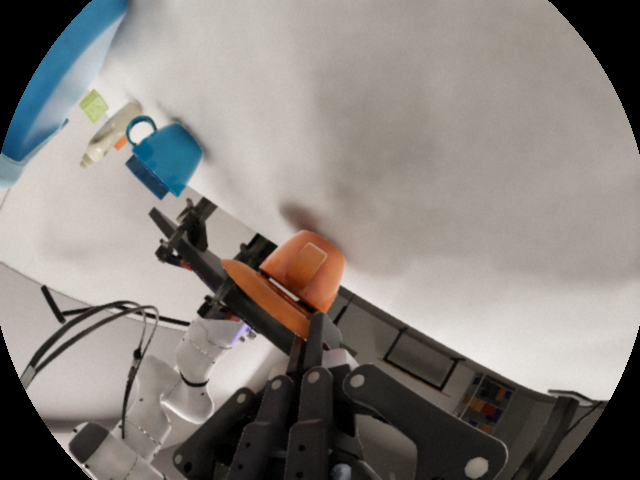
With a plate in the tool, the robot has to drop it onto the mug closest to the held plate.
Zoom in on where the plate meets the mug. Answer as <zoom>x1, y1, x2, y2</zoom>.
<zoom>210, 200, 360, 350</zoom>
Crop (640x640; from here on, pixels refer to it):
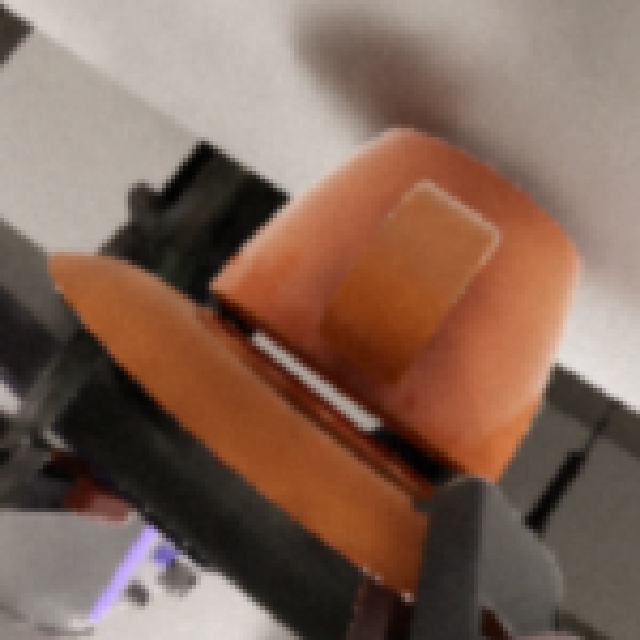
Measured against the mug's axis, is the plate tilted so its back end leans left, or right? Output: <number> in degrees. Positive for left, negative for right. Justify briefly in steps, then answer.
Leading end at [331, 411]
10 mm back along its center line: [291, 459]
If it were straight, that would be at [294, 461]
The difference has a component of 3.4 px left
At about 6.38 px/mm, that's 3.4 / 6.38 = 0.5 mm
Its back end leans asin(0.5 / 10) = 3° that way, so its leading end points right
Answer: +3
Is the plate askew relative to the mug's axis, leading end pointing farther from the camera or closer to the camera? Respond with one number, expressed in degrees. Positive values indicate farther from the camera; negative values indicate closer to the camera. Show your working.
If it were straight, the plate would be seen about 90° from end-on
It's seen about 93° from end-on
Its back end leans 93 - 90 = 3° farther from the camera, so its leading end points closer to the camera
Answer: -3
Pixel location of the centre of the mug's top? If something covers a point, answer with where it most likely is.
[346, 392]
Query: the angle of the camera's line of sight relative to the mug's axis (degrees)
88°
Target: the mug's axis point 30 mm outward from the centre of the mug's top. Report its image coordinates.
[244, 533]
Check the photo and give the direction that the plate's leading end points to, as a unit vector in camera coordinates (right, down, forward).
[0.61, -0.75, 0.23]
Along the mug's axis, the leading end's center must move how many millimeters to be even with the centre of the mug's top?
4.2 mm
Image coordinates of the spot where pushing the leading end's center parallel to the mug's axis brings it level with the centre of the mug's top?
[346, 389]
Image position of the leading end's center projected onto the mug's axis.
[332, 412]
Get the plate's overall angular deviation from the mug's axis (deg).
4°
